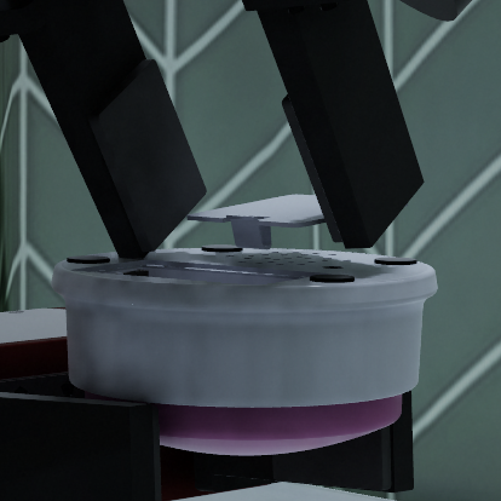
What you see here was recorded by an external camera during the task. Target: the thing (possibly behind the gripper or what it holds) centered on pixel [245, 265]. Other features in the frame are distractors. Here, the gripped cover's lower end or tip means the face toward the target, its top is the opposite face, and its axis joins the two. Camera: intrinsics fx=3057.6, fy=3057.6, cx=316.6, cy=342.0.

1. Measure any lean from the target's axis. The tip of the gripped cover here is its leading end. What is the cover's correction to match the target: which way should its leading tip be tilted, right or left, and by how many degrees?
Left, 8.3 degrees

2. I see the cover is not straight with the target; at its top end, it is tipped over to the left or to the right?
It is tipped to the left.

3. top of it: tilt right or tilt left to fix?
right

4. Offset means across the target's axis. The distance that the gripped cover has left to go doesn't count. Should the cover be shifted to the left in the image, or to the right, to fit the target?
It should be shifted to the left.
